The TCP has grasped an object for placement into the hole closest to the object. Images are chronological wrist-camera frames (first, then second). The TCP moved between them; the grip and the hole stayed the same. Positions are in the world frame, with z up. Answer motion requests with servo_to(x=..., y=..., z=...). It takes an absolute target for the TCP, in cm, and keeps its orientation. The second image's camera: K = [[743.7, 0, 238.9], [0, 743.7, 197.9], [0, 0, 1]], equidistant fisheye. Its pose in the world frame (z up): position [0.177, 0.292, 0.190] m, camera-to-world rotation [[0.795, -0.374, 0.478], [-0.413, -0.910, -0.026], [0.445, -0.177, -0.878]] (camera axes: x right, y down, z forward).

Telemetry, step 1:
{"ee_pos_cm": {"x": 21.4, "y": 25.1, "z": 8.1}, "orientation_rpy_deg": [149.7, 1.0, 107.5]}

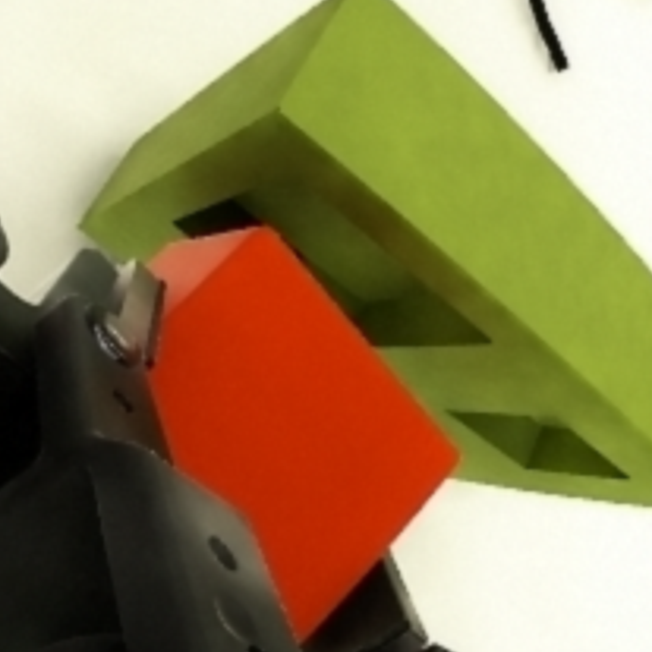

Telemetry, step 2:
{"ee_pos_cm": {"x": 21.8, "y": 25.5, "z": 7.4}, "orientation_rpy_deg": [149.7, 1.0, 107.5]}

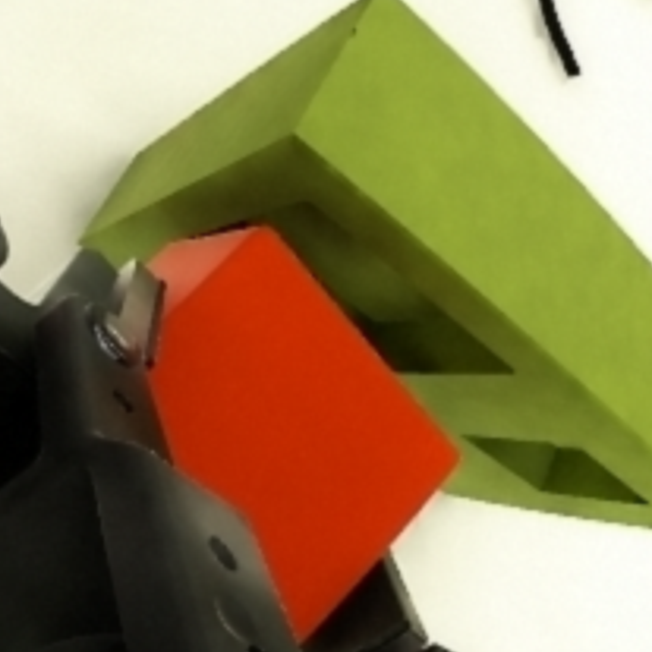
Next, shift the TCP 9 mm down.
servo_to(x=21.8, y=25.5, z=6.5)
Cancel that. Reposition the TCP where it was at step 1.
servo_to(x=21.4, y=25.1, z=8.1)
